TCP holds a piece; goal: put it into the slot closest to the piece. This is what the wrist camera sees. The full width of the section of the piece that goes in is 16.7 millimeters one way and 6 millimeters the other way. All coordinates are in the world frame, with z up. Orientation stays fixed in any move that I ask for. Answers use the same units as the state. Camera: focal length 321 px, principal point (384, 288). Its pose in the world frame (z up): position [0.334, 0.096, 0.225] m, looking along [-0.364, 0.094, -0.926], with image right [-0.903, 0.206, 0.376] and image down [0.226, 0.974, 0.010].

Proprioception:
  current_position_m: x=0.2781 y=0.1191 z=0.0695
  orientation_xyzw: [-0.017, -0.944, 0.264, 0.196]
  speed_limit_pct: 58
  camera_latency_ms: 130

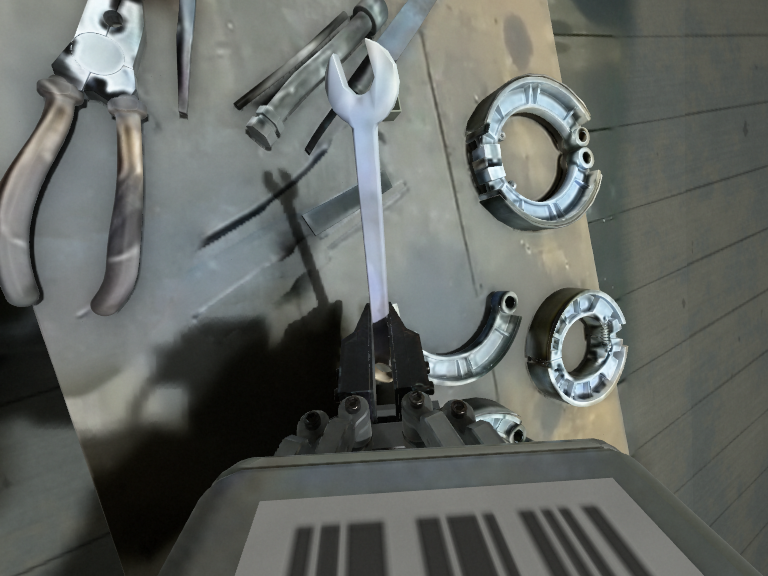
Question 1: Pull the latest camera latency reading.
130 ms
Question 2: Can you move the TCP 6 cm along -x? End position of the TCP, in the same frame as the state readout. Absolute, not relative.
x=0.2181 y=0.1191 z=0.0695
